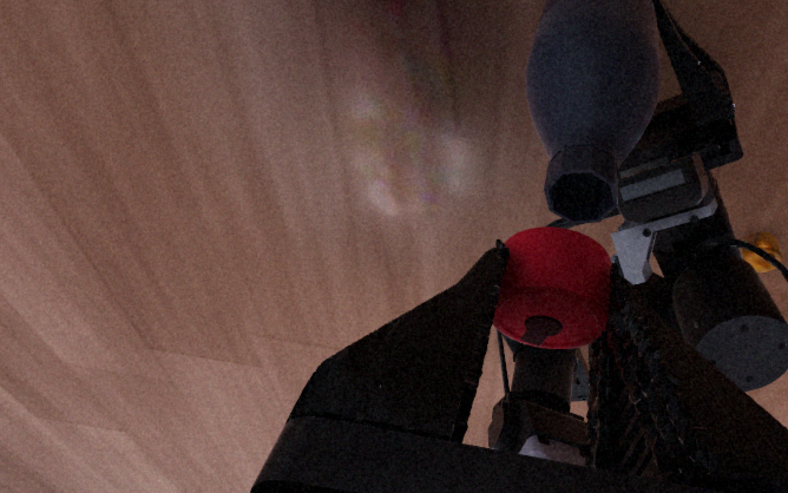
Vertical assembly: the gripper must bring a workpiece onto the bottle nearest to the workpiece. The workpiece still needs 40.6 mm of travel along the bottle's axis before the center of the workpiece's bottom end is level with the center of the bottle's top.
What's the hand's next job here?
Tilt the workpiece's rear end 6° toward the camera, pivoting on its leading end. Move the workpiece 5.8 mm right and 10.1 mm away from the camera. Then push it straight on.
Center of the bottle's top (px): [580, 197]
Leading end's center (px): [555, 262]
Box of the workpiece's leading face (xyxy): [499, 226, 611, 293]
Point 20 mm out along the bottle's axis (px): [577, 238]
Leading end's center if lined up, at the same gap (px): [572, 287]
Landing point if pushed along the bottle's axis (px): [566, 173]
